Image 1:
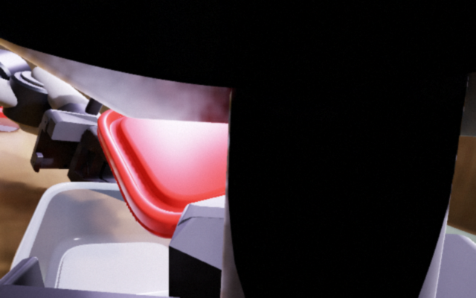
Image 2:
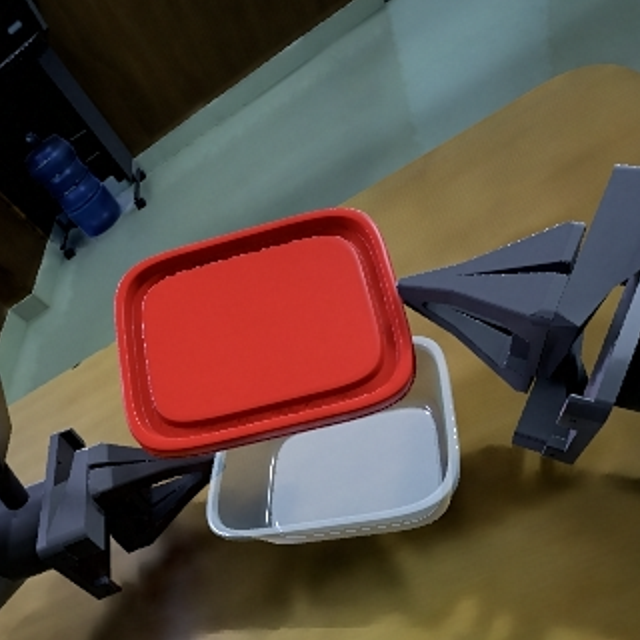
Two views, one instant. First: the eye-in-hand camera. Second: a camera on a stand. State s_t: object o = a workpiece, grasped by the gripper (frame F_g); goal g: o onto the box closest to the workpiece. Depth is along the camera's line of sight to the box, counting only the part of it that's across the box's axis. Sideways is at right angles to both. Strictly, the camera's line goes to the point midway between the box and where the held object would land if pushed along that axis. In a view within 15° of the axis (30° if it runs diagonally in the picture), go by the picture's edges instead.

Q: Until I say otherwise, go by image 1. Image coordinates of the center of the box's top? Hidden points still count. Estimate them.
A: [138, 220]
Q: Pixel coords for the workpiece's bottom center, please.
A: [196, 145]
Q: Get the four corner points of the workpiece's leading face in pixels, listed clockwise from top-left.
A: [89, 119], [216, 98], [333, 178], [149, 258]
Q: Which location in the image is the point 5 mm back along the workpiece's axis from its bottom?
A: [196, 139]
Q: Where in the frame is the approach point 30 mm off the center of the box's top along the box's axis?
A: [146, 177]
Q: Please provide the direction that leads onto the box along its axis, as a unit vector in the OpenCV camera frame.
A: [-0.22, 0.97, 0.13]
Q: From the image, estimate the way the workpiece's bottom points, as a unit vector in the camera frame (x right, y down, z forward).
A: [-0.06, 0.85, 0.52]
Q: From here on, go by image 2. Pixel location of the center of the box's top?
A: [319, 433]
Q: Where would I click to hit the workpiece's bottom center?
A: [257, 333]
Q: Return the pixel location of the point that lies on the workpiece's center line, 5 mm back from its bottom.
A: [254, 328]
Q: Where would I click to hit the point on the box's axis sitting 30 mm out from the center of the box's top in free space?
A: [295, 403]
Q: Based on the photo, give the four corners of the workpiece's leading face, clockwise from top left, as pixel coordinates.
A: [112, 275], [374, 204], [430, 402], [131, 472]
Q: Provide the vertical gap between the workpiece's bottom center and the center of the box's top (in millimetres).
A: 53.4
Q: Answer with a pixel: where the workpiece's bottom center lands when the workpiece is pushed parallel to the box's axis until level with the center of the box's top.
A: [302, 392]
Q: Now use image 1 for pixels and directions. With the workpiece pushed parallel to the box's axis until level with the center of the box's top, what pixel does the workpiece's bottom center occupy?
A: [182, 213]
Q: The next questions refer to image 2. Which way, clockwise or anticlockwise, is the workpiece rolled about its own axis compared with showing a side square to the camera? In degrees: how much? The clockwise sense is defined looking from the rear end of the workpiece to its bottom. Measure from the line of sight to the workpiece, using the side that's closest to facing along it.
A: 15° clockwise
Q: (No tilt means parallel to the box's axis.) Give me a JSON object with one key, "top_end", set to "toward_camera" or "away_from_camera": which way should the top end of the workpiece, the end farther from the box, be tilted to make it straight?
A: {"top_end": "away_from_camera"}
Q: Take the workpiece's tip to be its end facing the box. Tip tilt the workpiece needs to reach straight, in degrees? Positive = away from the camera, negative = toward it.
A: -25°
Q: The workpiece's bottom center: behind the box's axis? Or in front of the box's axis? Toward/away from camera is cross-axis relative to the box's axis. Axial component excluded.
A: behind
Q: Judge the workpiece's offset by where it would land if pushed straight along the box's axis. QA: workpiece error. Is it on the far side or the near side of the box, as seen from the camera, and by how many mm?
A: Far side, 36.2 mm
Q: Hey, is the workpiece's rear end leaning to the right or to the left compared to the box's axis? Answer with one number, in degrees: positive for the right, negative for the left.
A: 5
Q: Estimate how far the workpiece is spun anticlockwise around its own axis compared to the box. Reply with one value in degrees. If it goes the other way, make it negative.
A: 9
